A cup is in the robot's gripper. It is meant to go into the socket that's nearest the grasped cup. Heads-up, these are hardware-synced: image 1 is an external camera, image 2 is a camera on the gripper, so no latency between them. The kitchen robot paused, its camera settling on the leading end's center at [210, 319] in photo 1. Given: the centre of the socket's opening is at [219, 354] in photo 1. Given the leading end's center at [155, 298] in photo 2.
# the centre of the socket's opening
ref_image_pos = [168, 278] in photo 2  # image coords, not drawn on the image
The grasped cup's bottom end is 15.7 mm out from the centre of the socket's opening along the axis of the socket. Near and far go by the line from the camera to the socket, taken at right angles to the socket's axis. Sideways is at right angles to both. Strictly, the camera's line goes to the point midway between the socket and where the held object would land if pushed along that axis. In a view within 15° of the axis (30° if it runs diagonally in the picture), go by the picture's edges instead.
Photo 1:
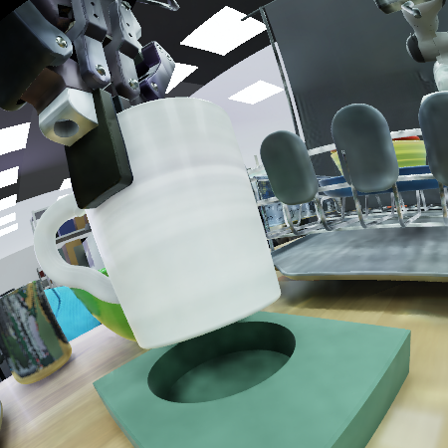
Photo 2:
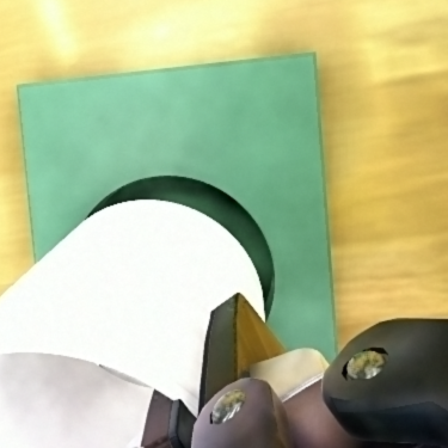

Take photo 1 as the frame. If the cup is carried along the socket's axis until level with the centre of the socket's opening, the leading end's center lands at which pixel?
[220, 350]

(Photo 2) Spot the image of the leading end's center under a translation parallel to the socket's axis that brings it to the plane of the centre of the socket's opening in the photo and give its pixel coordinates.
[162, 284]

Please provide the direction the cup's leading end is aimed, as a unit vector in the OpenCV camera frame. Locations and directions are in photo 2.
[0.21, -0.25, 0.95]

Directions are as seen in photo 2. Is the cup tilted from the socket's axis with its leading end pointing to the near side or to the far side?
Near side

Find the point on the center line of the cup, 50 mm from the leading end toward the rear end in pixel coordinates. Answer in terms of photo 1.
[172, 210]

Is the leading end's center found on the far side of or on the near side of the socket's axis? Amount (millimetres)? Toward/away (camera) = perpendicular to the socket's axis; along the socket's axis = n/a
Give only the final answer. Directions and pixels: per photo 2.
Far side, 2.9 mm

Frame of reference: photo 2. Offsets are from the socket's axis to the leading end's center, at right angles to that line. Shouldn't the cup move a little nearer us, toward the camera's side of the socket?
Yes

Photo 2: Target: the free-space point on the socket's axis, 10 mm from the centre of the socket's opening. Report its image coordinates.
[164, 286]

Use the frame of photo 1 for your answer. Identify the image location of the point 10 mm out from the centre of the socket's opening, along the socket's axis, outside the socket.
[212, 333]

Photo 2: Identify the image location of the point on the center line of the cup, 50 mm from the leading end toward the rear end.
[113, 406]
